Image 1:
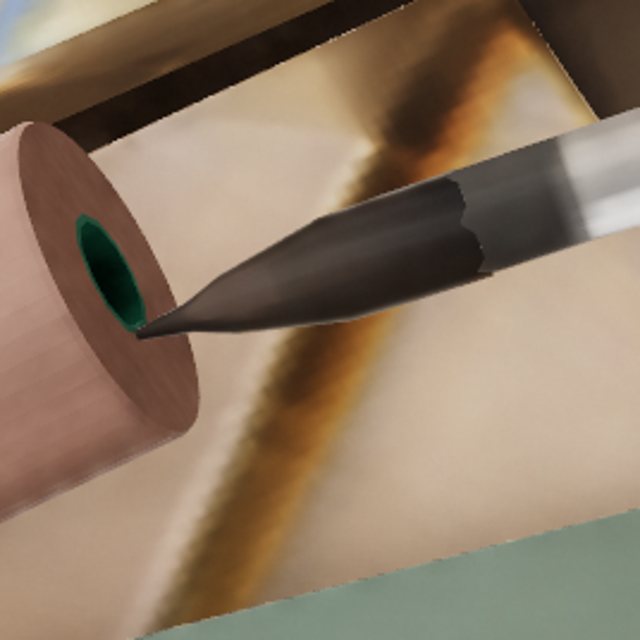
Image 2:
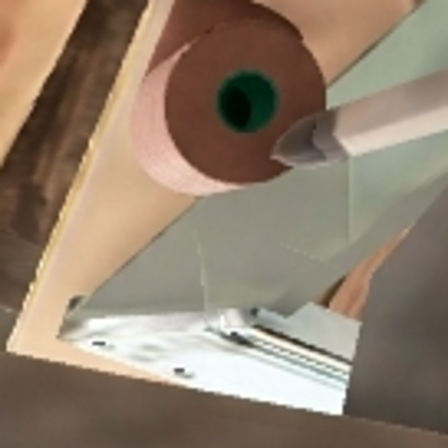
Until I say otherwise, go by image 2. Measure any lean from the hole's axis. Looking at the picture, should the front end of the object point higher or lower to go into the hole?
higher
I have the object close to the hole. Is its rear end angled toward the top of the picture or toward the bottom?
Top
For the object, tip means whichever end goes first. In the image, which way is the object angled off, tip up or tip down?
Tip down
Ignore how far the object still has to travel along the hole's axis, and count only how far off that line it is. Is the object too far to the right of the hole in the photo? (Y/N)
Y
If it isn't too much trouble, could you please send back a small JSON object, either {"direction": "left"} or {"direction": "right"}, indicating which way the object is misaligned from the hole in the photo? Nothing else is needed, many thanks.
{"direction": "right"}
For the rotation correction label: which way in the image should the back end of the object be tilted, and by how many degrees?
Left, 8°
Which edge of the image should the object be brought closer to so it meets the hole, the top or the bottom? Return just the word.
top
